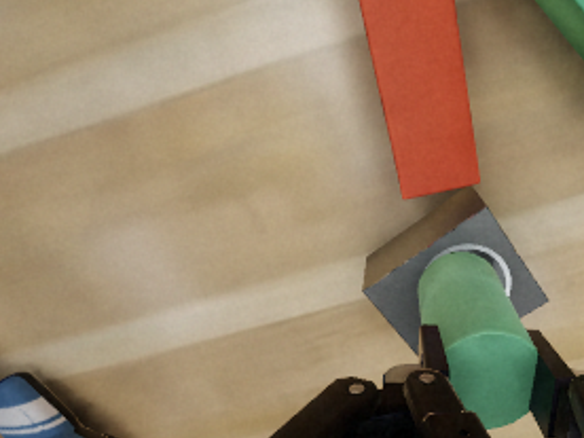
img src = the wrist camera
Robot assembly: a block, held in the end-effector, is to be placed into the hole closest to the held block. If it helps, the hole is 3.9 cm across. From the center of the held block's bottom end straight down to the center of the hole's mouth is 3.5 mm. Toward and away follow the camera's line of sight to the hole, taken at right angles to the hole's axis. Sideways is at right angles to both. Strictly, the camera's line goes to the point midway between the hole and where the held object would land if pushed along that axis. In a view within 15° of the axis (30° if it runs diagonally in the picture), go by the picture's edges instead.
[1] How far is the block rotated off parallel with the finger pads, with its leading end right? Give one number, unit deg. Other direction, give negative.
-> 0
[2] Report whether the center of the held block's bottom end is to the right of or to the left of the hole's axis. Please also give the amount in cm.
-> Left, 0.35 cm
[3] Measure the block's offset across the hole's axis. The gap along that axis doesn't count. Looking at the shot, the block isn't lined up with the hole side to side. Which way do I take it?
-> Right
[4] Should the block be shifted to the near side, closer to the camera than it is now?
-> No
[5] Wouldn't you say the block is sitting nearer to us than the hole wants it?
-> Yes
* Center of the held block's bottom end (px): (458, 289)
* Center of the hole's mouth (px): (465, 287)
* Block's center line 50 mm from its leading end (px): (474, 345)
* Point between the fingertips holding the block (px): (476, 350)
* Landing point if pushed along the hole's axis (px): (457, 286)
